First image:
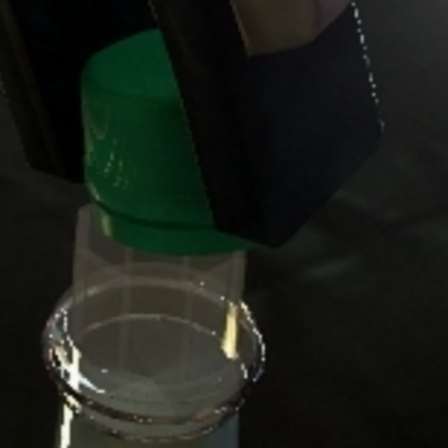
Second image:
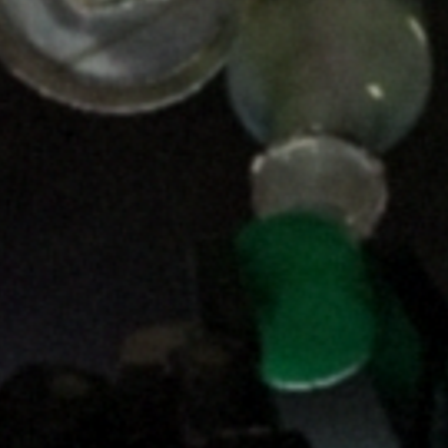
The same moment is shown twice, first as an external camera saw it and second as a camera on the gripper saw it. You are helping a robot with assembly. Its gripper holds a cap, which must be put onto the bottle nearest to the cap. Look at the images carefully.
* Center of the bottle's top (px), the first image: (160, 234)
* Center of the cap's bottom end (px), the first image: (202, 206)
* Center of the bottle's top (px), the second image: (313, 240)
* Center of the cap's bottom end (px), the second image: (290, 265)
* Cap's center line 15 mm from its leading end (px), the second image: (302, 323)
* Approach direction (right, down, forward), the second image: [0.19, -0.51, 0.84]
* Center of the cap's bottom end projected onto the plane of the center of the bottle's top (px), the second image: (291, 250)
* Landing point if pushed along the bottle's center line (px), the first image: (200, 238)

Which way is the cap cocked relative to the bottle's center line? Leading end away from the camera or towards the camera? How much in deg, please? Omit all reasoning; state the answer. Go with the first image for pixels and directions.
Towards, 9 degrees

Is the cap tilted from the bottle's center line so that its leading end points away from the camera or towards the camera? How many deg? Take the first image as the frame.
Towards, 9 degrees

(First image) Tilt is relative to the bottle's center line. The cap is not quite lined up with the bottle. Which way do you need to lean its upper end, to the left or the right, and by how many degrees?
To the right, 8°

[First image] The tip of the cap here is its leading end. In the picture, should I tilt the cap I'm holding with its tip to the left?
Yes
